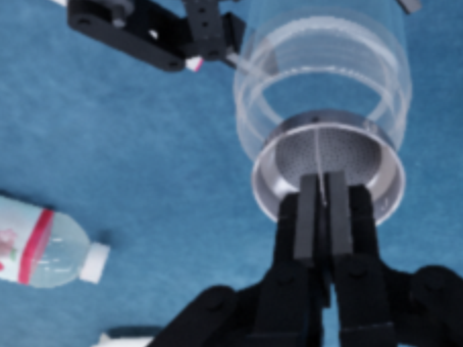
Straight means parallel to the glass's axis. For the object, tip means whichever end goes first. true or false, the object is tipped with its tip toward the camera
false
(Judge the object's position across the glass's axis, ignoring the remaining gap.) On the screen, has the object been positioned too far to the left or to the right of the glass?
It has been positioned too far to the right.
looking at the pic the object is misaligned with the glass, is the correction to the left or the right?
to the left
